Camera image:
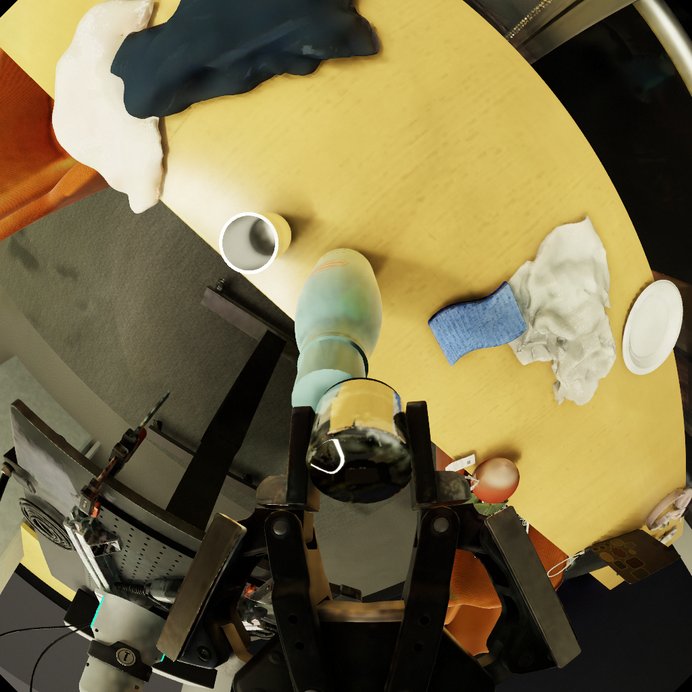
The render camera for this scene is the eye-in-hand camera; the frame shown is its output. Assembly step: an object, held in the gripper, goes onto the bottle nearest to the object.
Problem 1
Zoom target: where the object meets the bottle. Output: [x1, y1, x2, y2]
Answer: [250, 290, 470, 510]
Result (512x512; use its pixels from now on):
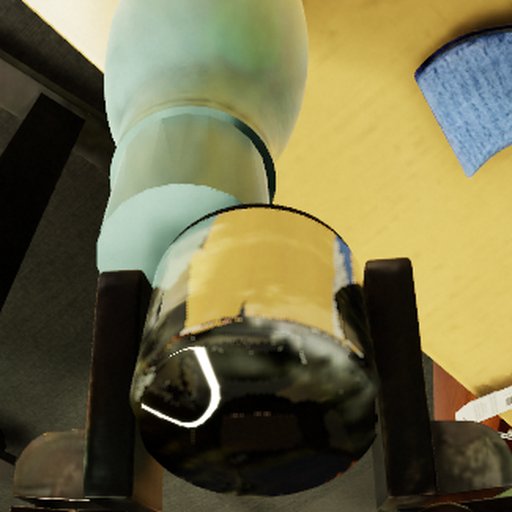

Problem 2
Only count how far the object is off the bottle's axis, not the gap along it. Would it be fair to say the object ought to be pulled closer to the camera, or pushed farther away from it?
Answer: pulled

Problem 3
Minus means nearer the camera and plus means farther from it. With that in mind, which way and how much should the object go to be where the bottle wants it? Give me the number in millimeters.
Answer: -3.6 mm

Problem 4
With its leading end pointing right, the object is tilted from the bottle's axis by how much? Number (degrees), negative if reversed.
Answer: 1

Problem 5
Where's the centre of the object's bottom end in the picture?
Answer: (258, 289)

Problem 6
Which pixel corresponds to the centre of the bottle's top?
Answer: (185, 262)

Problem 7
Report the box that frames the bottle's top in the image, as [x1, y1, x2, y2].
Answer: [96, 184, 274, 331]

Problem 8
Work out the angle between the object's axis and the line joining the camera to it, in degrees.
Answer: 37°

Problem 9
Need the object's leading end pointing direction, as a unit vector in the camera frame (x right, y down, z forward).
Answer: [0.04, -0.42, 0.91]

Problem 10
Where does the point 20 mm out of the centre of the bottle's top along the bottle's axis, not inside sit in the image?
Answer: (177, 332)

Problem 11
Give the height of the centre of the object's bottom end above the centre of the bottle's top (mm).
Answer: 2.5 mm

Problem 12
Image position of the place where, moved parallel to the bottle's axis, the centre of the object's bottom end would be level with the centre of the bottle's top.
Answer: (258, 281)
